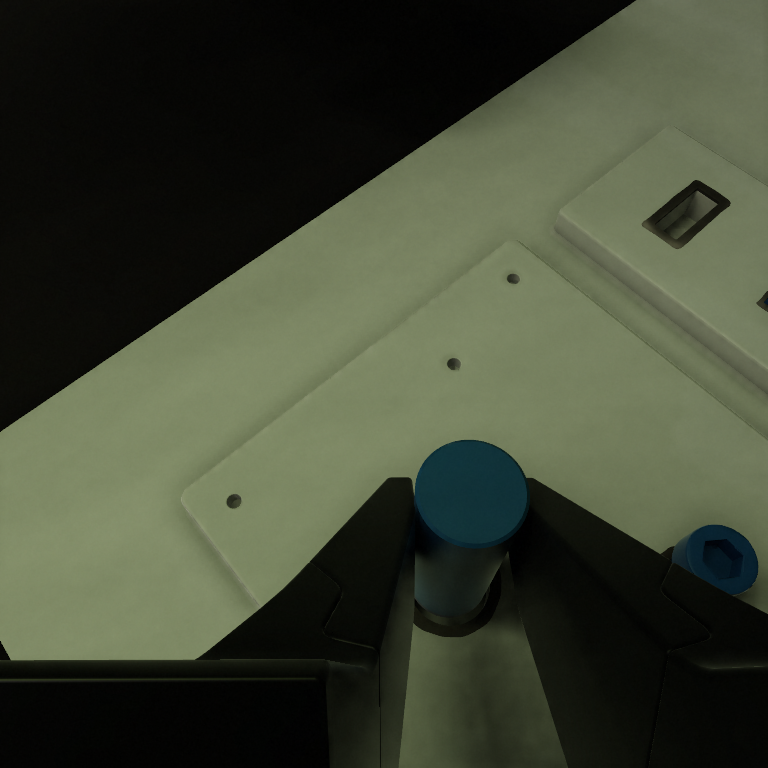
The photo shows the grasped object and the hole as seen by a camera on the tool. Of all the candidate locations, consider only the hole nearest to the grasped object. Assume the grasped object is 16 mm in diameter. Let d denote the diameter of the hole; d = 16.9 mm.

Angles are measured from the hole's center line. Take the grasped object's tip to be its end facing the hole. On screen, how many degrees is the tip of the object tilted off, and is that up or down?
3°, down
